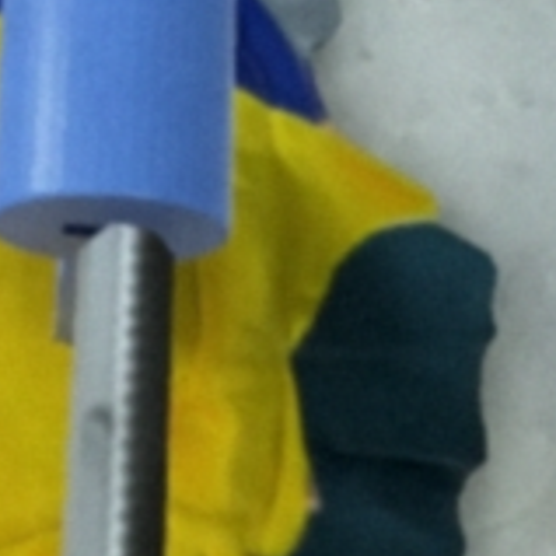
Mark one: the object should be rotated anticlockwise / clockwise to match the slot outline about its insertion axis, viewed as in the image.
anticlockwise
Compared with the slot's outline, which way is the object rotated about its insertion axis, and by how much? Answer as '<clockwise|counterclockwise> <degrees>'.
clockwise 15.1
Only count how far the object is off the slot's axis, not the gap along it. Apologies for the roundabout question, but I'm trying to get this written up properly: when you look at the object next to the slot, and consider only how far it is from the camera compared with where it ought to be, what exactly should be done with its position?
Move it farther from the camera
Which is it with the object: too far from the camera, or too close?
Too close to the camera, 7.9 mm.
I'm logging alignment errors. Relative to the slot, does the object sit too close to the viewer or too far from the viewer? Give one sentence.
It sits too close to the viewer.
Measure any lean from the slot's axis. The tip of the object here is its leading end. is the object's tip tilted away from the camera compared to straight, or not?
yes
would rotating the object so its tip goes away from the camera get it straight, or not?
no
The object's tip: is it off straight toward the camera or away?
Away, by 5.2°.
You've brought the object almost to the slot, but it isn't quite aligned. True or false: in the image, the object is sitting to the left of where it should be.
False
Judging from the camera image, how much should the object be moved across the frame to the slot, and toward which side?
2.3 mm toward the left
